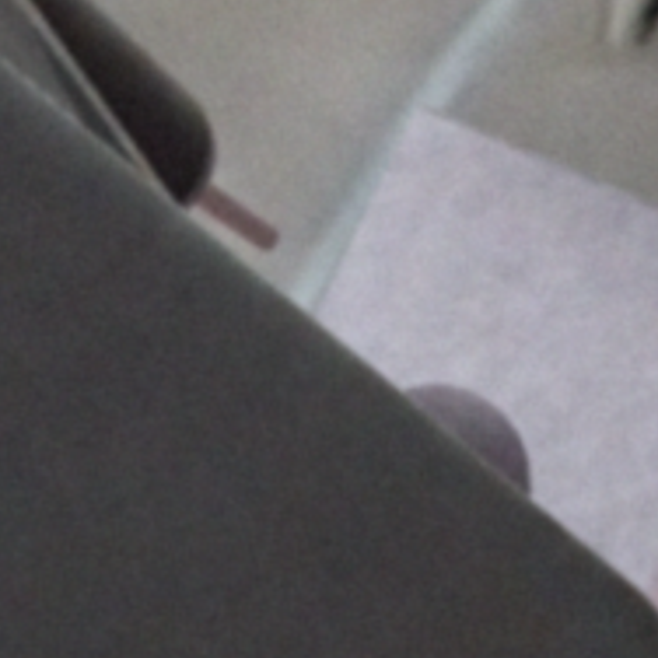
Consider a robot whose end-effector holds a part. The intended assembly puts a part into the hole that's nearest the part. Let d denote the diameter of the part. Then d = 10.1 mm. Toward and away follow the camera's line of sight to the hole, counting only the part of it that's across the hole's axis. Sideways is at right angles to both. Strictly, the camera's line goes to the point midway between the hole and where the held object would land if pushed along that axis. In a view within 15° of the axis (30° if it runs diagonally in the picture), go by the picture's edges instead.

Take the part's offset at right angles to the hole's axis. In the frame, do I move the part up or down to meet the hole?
down

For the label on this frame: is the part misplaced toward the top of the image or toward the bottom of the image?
Top

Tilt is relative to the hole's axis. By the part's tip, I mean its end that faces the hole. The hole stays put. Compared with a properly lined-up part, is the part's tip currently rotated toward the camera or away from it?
The tip is rotated 3° toward the camera.

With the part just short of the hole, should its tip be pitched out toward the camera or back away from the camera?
Back away from the camera

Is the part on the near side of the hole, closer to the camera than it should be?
No

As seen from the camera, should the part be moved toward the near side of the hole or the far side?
near

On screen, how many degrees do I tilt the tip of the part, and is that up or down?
3°, up
